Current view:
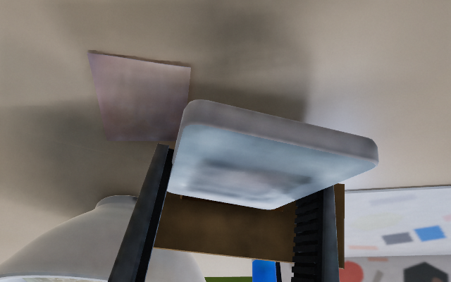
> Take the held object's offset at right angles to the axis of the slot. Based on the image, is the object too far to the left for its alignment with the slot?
Yes
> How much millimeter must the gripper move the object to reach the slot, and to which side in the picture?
9 mm to the right
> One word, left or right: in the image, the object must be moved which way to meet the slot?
right
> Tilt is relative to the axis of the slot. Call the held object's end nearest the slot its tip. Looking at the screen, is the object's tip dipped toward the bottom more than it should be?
Yes
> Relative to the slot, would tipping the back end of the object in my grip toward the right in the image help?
No
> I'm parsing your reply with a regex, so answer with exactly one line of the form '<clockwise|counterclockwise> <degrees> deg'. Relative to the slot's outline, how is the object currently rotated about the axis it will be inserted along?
clockwise 2 deg
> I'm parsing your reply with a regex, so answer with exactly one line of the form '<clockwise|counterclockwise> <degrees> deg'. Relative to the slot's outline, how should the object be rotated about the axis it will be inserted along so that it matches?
counterclockwise 2 deg
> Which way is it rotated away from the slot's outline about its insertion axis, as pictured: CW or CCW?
CW
